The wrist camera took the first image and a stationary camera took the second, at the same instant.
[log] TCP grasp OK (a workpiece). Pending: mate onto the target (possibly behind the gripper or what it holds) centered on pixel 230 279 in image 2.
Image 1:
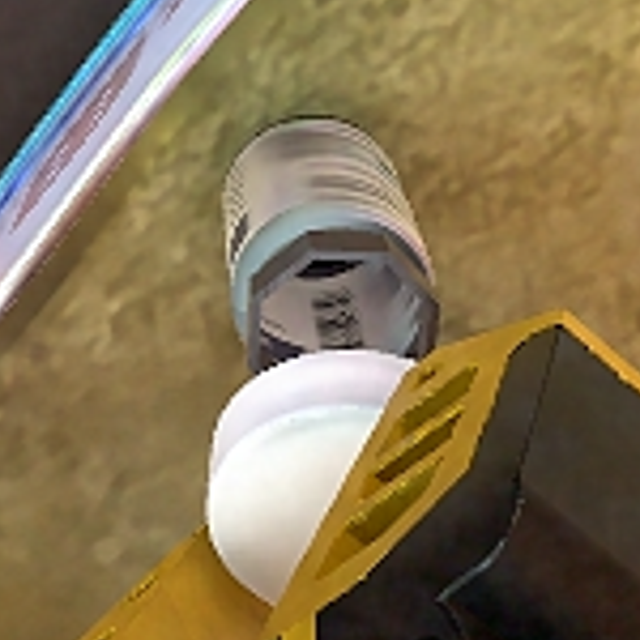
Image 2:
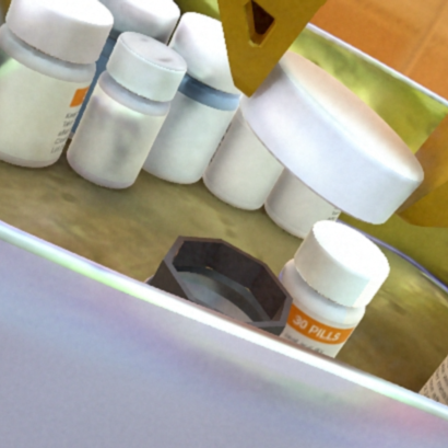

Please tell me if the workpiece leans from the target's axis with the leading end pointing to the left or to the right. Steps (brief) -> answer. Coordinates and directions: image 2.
Leading end at (313, 158)
10 mm back along its center line: (351, 115)
If it were straight, that would be at (342, 110)
The difference has a component of 9.8 px to the right
At about 5.91 px/mm, that's 9.8 / 5.91 = 1.7 mm
Its tail end leans asin(1.7 / 10) = 10° that way, so its leading end points to the left
=> Left
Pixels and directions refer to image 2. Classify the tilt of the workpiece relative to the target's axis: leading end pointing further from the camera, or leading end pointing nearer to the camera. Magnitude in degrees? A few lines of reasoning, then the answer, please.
If it were straight, the workpiece would be seen about 71° from end-on
It's seen about 75° from end-on
Its tail end leans 75 - 71 = 4° further from the camera, so its leading end points nearer to the camera
=> Nearer, 4°
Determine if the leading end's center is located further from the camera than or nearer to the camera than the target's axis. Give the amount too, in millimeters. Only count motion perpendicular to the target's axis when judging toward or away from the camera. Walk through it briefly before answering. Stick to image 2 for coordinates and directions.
Image 2: leading end at (313, 158), target at (230, 279)
Image 1: leading end at (352, 459), target at (343, 336)
Let g be the gap along the axis, d the offset away from image 2's camera, and s the offset to the right in image 2
s ≈ 1.8 mm
In image 2 it looks 25.3 mm out along the axis: 0.87 g + 0.5 d = 25.3
In image 1 it looks 14.2 mm out along the axis: 0.49 g + 0.79 d + 0.38 s = 14.2
Solving: g = 29.9 mm, d = -1.4 mm
=> Nearer, 1.4 mm
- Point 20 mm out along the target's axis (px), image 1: (361, 414)
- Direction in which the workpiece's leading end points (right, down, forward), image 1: [0.11, -0.47, 0.87]
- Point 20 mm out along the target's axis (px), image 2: (279, 196)
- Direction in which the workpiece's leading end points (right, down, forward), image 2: [-0.64, 0.70, 0.32]
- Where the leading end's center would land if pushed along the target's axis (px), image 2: (237, 287)
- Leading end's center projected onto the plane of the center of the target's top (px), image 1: (327, 337)
